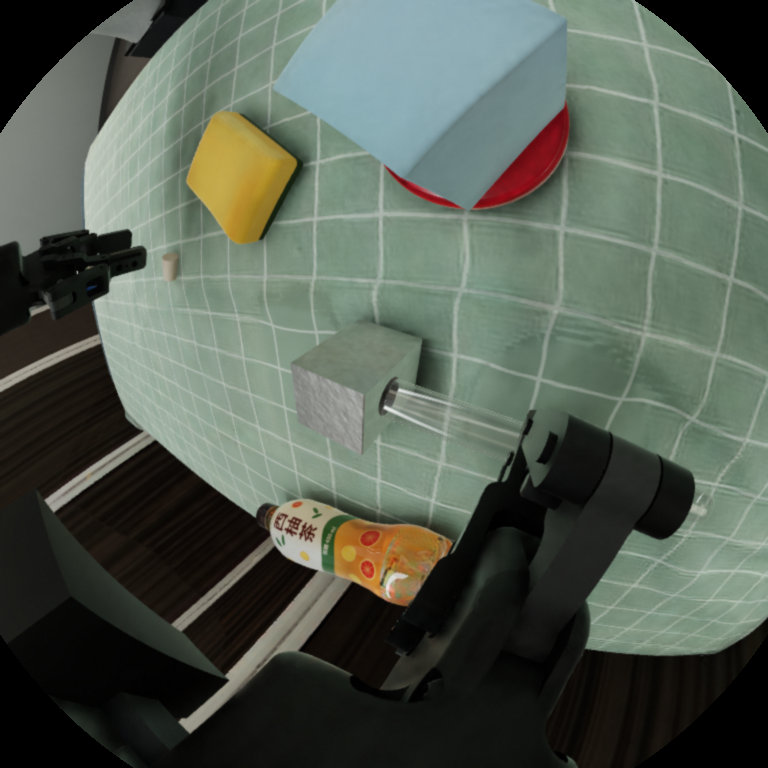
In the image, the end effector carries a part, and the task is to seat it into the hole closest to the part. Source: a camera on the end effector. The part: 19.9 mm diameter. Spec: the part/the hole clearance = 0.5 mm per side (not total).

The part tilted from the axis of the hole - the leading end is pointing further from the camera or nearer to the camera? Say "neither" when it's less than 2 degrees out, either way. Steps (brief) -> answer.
If it were straight, the part would be seen about 71° from end-on
It's seen about 76° from end-on
Its rear end leans 76 - 71 = 5° further from the camera, so its leading end points nearer to the camera
So: Nearer
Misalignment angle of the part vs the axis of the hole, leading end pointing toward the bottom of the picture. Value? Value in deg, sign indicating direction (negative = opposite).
+2
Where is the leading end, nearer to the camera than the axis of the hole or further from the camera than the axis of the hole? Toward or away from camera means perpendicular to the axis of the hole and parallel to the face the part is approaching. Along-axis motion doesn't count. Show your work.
Leading end at [390, 398], hole at [389, 396]
Gap along the axis ≈ 2.0 mm
Pushed straight in, it lands at [387, 396]
Its miss has a component of 1.7 px nearer to the camera
Scale that way ≈ 0.68 px/mm
Offset = 1.7 / 0.68 = 2.5 mm
So: Nearer
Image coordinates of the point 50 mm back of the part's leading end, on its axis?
[488, 433]
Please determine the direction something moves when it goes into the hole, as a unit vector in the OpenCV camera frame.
[-0.87, -0.35, 0.36]
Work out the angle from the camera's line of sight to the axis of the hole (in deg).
71 degrees
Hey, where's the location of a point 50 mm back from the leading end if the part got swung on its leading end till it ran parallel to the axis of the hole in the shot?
[487, 437]
